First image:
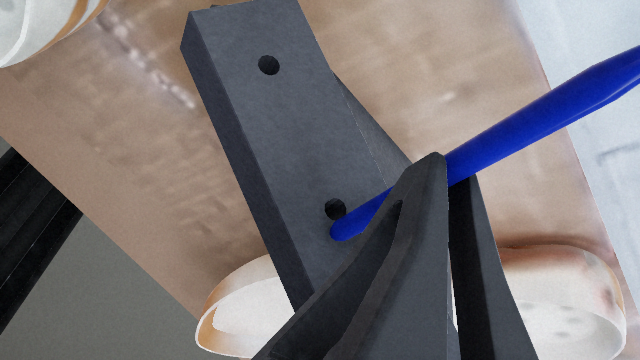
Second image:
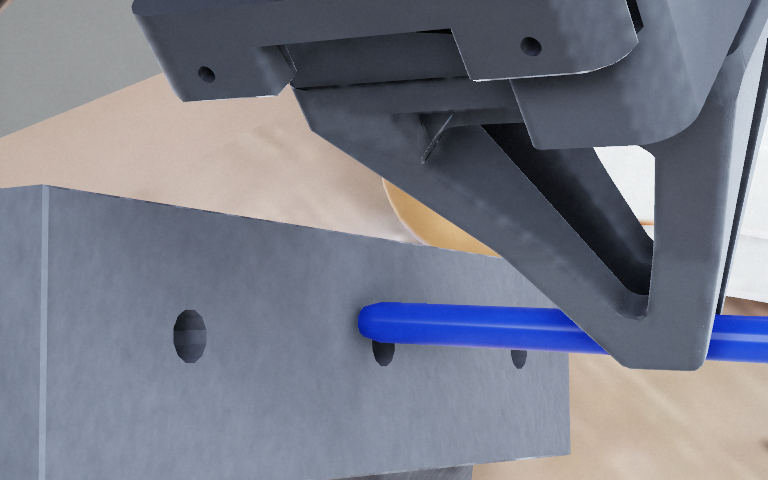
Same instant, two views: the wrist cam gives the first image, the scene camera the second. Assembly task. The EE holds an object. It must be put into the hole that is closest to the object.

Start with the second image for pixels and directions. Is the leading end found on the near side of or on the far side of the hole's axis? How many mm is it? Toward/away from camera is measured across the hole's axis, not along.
8.0 mm to the near side
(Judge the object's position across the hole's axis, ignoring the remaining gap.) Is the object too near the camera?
Yes
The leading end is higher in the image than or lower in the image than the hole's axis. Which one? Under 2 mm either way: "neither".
Higher
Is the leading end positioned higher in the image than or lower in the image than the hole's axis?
Higher
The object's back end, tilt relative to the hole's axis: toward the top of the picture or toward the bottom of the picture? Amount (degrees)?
4° down
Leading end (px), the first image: (336, 233)
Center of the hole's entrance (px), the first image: (335, 209)
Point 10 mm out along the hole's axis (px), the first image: (346, 201)
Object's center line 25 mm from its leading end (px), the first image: (371, 213)
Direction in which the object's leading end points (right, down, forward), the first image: [-0.42, 0.33, 0.84]
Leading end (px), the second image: (366, 321)
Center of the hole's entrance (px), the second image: (383, 344)
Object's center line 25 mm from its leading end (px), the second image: (481, 326)
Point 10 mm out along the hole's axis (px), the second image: (428, 343)
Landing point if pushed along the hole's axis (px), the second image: (361, 321)
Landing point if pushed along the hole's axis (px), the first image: (335, 233)
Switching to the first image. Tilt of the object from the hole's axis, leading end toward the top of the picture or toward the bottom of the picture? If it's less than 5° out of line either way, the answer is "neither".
neither
